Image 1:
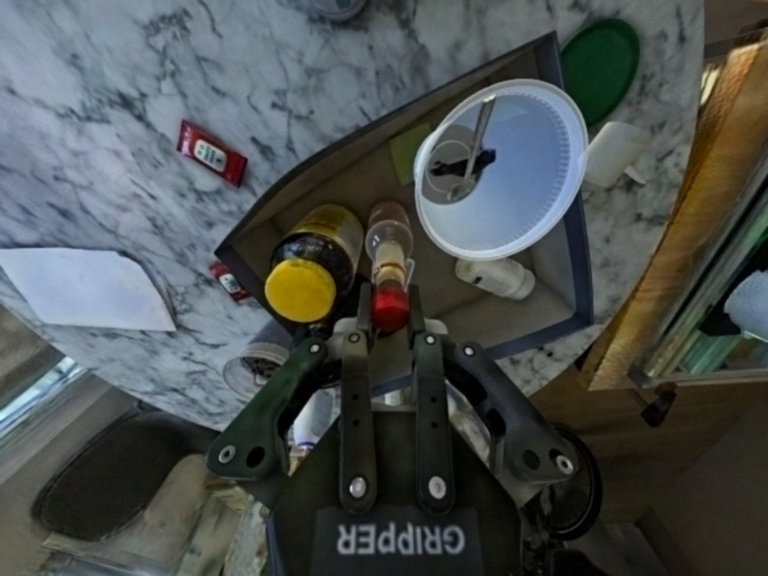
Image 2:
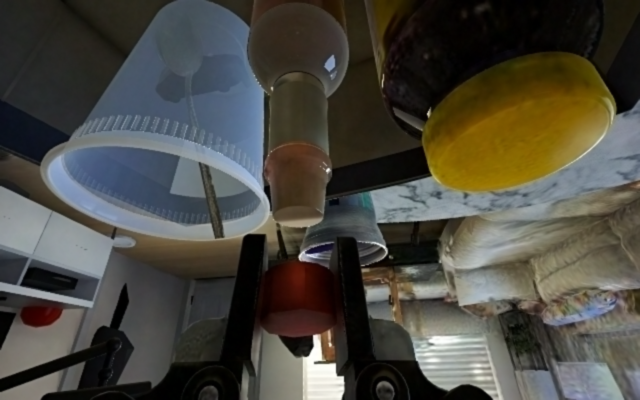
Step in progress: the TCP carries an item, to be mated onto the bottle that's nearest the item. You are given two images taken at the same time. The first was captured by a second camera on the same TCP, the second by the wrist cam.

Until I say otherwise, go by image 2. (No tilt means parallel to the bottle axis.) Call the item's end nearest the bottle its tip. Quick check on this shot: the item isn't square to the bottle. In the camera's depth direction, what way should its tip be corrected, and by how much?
Toward the camera, 13°
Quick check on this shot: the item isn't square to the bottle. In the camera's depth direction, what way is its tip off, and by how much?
Away from the camera, 13°
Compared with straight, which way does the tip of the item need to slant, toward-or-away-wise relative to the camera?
Toward the camera
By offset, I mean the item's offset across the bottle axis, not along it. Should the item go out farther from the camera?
No
